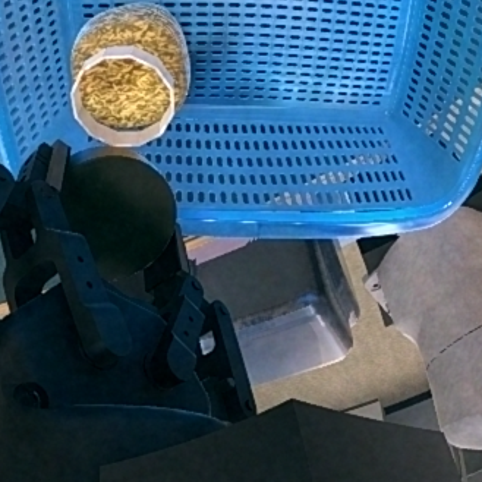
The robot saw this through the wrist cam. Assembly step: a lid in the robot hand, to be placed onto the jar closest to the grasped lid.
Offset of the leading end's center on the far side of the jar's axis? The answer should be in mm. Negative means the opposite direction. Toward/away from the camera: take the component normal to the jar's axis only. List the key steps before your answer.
Leading end at [102, 208], jar at [121, 103]
Gap along the axis ≈ 50.9 mm
Pushed straight on, it lands at [117, 149]
Its miss has a component of 45.2 px away from the camera
Scale that way ≈ 1.5 px/mm
Offset = 45.2 / 1.5 = 30.1 mm
Answer: 30.1
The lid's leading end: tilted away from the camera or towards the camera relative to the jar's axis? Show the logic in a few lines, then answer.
Leading end at [102, 208]
10 mm back along its center line: [106, 217]
If it were straight, that would be at [99, 222]
The difference has a component of 5.3 px towards the camera
At about 1.49 px/mm, that's 5.3 / 1.49 = 3.6 mm
Its rear end leans asin(3.6 / 10) = 21° that way, so its leading end points away from the camera
Answer: away
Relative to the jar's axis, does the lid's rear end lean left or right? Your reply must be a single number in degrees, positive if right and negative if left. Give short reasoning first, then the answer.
Leading end at [102, 208]
10 mm back along its center line: [106, 217]
If it were straight, that would be at [99, 222]
The difference has a component of 5.8 px right
At about 2.15 px/mm, that's 5.8 / 2.15 = 2.7 mm
Its rear end leans asin(2.7 / 10) = 16° that way, so its leading end points left
Answer: 16
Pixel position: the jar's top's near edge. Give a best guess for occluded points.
[133, 56]
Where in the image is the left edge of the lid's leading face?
[37, 198]
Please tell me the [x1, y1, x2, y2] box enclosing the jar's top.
[71, 55, 173, 146]
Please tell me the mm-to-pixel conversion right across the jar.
1.8
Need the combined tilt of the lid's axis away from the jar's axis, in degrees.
27 degrees
